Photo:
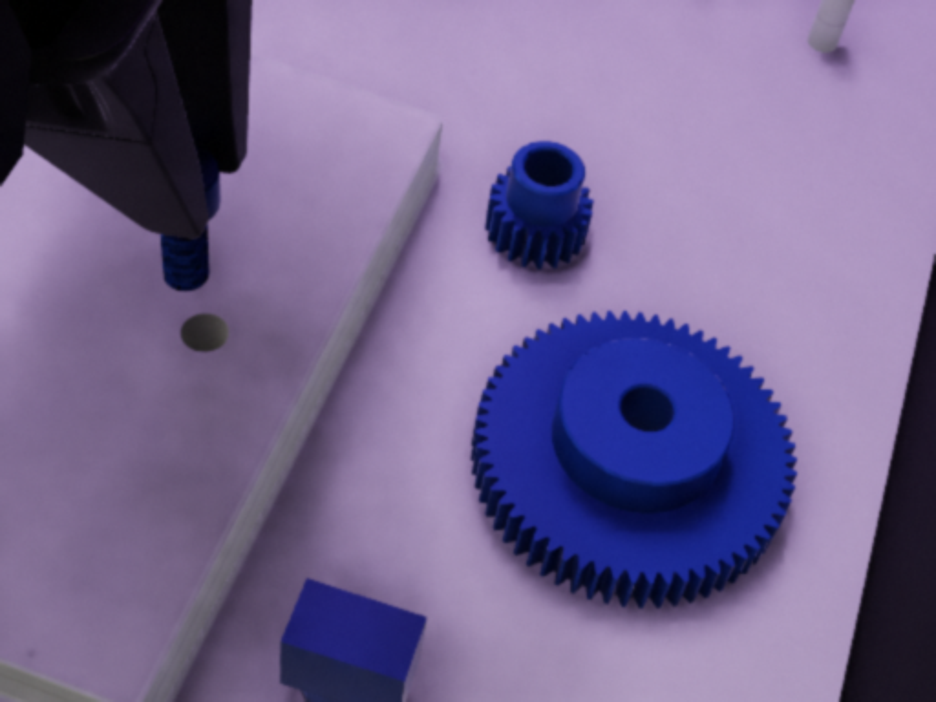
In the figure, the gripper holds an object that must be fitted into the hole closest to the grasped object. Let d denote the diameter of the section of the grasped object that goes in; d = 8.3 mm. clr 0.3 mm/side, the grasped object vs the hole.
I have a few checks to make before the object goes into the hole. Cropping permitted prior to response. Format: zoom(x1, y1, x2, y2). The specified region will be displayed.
zoom(110, 190, 300, 380)
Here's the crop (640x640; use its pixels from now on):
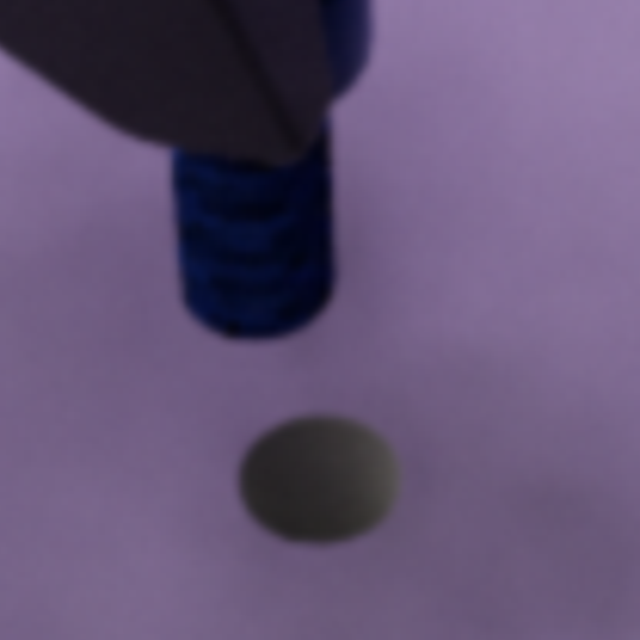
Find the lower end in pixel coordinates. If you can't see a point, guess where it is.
(258,286)
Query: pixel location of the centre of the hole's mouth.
(320,478)
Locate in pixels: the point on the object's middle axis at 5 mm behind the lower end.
(256,227)
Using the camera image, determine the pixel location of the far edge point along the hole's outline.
(316,415)
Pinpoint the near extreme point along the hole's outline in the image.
(323,542)
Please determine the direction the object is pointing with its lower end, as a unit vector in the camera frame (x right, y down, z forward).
[-0.11, 0.59, 0.80]
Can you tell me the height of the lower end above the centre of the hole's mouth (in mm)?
17.4 mm
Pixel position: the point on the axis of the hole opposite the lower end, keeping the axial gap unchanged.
(310,286)
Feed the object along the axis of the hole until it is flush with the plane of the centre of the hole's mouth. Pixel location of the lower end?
(270,478)
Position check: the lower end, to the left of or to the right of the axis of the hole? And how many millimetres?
Left, 2.8 mm
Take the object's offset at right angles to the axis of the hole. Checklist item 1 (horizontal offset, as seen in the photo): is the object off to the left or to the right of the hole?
Left
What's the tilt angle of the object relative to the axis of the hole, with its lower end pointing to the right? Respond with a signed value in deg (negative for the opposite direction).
-0.4
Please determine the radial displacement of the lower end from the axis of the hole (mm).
2.8 mm
